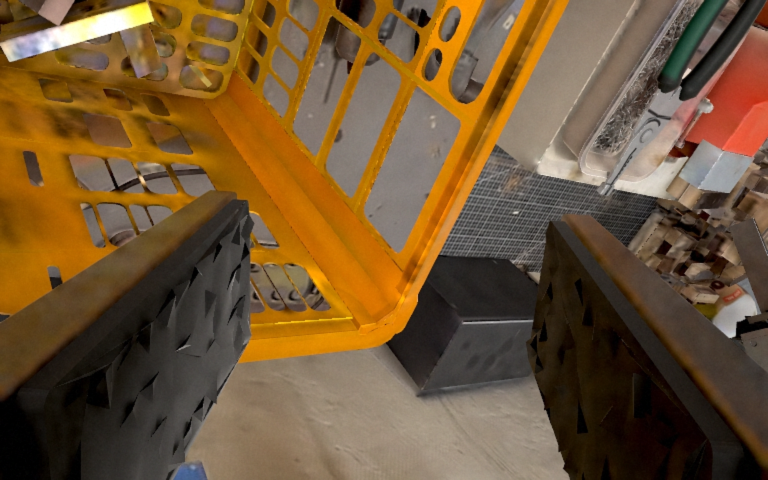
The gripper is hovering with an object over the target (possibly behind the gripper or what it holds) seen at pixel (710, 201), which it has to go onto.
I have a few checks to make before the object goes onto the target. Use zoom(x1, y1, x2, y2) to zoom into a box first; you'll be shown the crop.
zoom(628, 140, 768, 280)
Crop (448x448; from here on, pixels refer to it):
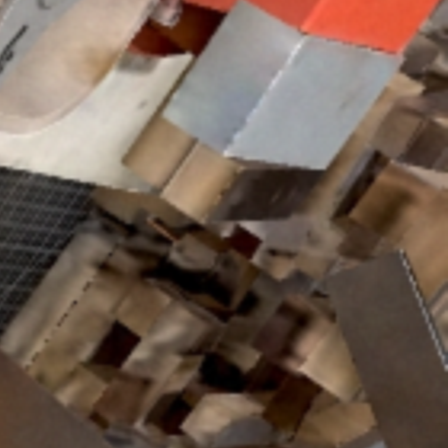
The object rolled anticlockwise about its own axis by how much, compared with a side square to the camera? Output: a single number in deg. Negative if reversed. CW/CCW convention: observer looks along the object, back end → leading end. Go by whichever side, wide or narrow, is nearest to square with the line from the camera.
9
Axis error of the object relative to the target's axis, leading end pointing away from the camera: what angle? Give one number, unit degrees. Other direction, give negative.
-1
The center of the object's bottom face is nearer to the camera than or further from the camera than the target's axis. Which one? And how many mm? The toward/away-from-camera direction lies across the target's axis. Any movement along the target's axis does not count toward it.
Hard to tell from this view: probably between 6.0 mm nearer and 6.0 mm further. A closer look or another angle would help.
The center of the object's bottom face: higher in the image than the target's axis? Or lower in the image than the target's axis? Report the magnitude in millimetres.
lower, 1.3 mm
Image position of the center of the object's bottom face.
(355, 260)
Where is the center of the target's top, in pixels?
(265, 196)
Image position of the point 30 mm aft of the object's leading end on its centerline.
(439, 314)
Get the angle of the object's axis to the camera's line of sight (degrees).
72°
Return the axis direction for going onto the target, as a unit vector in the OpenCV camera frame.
[-0.50, -0.58, 0.64]
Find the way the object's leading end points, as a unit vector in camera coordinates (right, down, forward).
[-0.51, -0.58, 0.63]
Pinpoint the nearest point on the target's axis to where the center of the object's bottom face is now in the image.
(356, 256)
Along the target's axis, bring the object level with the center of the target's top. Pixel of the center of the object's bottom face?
(264, 201)
